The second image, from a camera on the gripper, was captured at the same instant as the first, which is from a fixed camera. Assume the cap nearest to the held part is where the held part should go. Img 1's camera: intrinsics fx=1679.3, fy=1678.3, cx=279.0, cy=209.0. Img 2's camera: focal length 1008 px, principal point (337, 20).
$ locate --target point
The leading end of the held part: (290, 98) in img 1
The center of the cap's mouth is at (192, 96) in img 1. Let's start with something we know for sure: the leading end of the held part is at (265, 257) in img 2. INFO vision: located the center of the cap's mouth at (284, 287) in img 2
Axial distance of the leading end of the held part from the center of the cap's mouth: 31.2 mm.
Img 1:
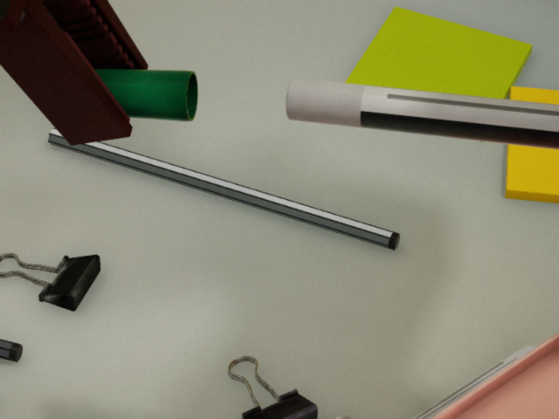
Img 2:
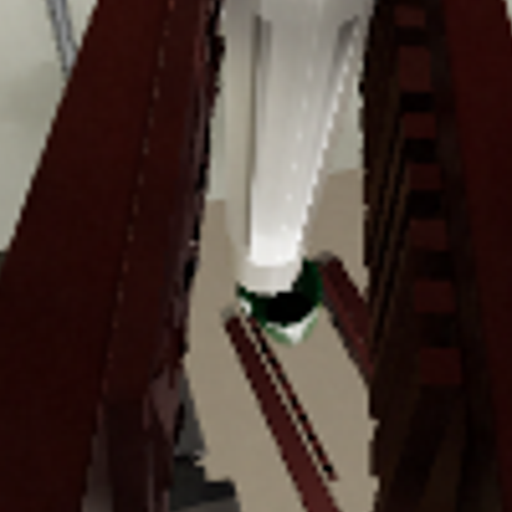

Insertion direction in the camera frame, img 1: [-0.98, -0.05, 0.17]
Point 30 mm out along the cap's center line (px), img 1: (285, 100)
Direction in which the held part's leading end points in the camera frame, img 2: [-0.10, 0.44, 0.89]
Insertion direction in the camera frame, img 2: [-0.02, 0.41, 0.91]
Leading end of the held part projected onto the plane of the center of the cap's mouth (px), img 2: (272, 286)

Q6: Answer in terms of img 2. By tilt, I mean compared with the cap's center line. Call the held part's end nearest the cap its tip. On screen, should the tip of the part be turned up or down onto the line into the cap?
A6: up

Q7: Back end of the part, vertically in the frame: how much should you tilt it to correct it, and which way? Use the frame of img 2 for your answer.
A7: 2°, down
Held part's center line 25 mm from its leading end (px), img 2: (270, 220)
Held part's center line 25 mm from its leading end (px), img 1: (368, 107)
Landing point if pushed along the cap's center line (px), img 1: (193, 94)

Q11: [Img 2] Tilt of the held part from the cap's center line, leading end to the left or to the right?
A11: Left
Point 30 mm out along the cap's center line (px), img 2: (278, 260)
